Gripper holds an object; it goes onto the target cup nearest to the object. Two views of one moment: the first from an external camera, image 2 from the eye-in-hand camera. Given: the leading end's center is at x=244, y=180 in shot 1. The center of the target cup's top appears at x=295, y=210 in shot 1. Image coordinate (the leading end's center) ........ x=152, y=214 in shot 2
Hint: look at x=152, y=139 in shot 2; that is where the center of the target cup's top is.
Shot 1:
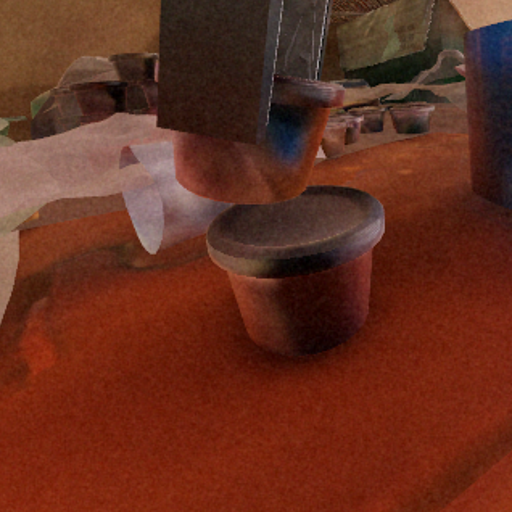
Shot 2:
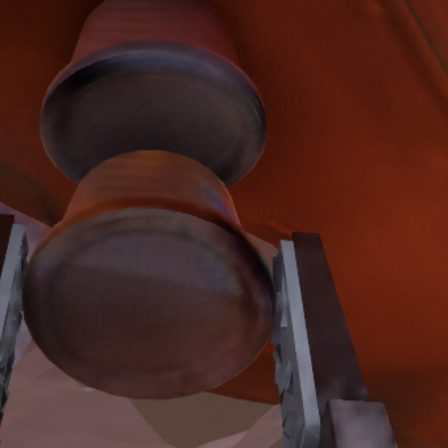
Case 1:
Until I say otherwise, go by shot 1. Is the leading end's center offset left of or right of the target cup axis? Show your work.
Leading end at x=244, y=180, target cup at x=295, y=210
Gap along the axis ≈ 8.1 mm
Pushed straight on, it lands at x=248, y=213
Its miss has a component of 47.5 px left
Scale that way ≈ 4.26 px/mm
Offset = 47.5 / 4.26 = 11.2 mm
=> Left
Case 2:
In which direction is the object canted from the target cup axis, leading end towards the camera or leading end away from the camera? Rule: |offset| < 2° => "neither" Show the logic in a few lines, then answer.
If it were straight, the object would be seen about 76° from end-on
It's seen about 71° from end-on
Its rear end leans 76 - 71 = 5° towards the camera, so its leading end points away from the camera
=> Away
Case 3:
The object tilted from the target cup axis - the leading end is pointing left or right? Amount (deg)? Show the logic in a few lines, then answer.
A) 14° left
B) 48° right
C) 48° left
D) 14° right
Leading end at x=244, y=180
10 mm back along its center line: x=248, y=140
If it were straight, that would be at x=238, y=139
The difference has a component of 10.5 px right
At about 4.39 px/mm, that's 10.5 / 4.39 = 2.4 mm
Its rear end leans asin(2.4 / 10) = 14° that way, so its leading end points left
=> A
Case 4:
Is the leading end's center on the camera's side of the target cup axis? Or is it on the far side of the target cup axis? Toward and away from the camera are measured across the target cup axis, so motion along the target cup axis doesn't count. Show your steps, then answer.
Shot 1: leading end at x=244, y=180, target cup at x=295, y=210
Shot 2: leading end at x=152, y=214, target cup at x=152, y=139
Let g be the gap along the axis, d the offset away from shot 1's camera, and s the offset to the right in shot 1
s ≈ -11.2 mm
In shot 1 it looks 8.4 mm out along the axis: 0.94 g + 0.35 d + 0.03 s = 8.4
In shot 2 it looks 0.4 mm across the axis (right is positive): -0.95 d - 0.31 s = 0.4
Solving: g = 8.1 mm, d = 3.2 mm
=> Far side
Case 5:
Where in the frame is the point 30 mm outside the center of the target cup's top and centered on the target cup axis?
x=280, y=83
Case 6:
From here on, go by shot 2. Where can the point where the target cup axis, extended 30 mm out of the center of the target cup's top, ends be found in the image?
x=147, y=279
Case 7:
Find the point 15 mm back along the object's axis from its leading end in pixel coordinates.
x=149, y=269
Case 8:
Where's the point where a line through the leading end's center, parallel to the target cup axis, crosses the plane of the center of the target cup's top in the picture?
x=153, y=180
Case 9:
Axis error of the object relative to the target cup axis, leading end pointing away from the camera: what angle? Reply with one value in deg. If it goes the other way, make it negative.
14
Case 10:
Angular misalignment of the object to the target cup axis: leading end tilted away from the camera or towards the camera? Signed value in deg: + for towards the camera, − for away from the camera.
-14
